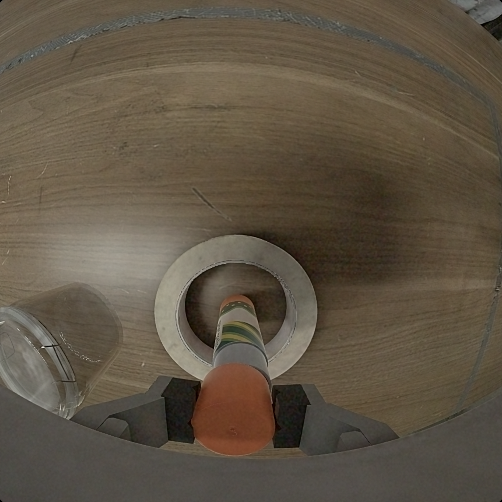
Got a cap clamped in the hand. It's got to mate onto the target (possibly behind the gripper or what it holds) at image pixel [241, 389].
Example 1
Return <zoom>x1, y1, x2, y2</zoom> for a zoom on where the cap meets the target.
<zoom>180, 340, 310, 470</zoom>
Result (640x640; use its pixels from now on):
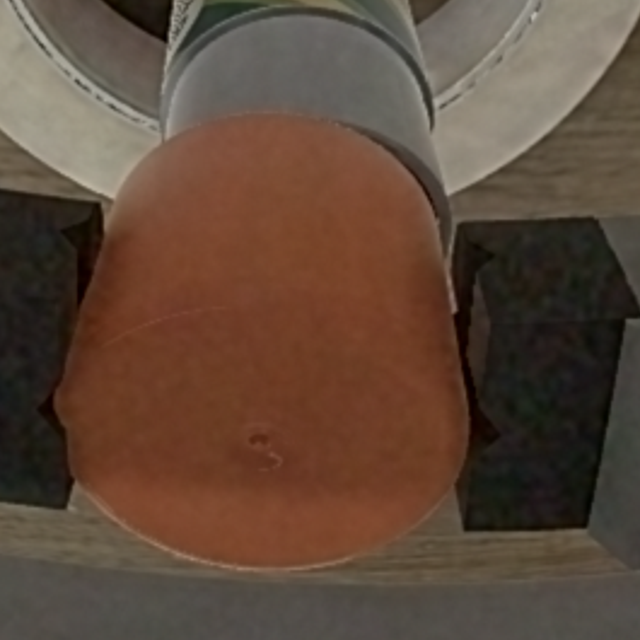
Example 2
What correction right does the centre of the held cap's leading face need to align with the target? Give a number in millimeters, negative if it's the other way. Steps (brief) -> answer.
Leading end at (272,253), target at (304,241)
Gap along the axis ≈ 2.5 mm
Pushed straight on, it lands at (272,234)
Its miss has a component of 31.9 px left
Scale that way ≈ 12.28 px/mm
Offset = 31.9 / 12.28 = 2.6 mm
So: 2.6
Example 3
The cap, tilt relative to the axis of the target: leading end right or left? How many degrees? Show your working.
Leading end at (272,253)
20 mm back along its center line: (262,408)
If it were straight, that would be at (277,428)
The difference has a component of 14.1 px left
At about 15.29 px/mm, that's 14.1 / 15.29 = 0.9 mm
Its back end leans asin(0.9 / 20) = 3° that way, so its leading end points right
So: Right, 3°
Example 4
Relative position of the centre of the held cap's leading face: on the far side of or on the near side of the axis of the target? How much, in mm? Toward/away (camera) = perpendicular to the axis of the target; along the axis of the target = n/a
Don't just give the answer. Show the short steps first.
Leading end at (272,253), target at (304,241)
Gap along the axis ≈ 2.5 mm
Pushed straight on, it lands at (272,234)
Its miss has a component of 7.1 px to the near side
Scale that way ≈ 9.19 px/mm
Offset = 7.1 / 9.19 = 0.8 mm
So: Near side, 0.8 mm
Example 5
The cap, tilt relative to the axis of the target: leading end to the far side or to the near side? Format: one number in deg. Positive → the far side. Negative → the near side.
6
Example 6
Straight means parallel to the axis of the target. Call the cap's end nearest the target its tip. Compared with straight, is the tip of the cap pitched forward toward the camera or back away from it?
The tip is pitched back away from the camera.
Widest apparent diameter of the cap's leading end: 332 px
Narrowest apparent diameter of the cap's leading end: 263 px
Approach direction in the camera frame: [-0.07, -0.10, 0.99]
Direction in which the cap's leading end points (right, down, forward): [-0.02, 0.00, 1.00]
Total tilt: 6°
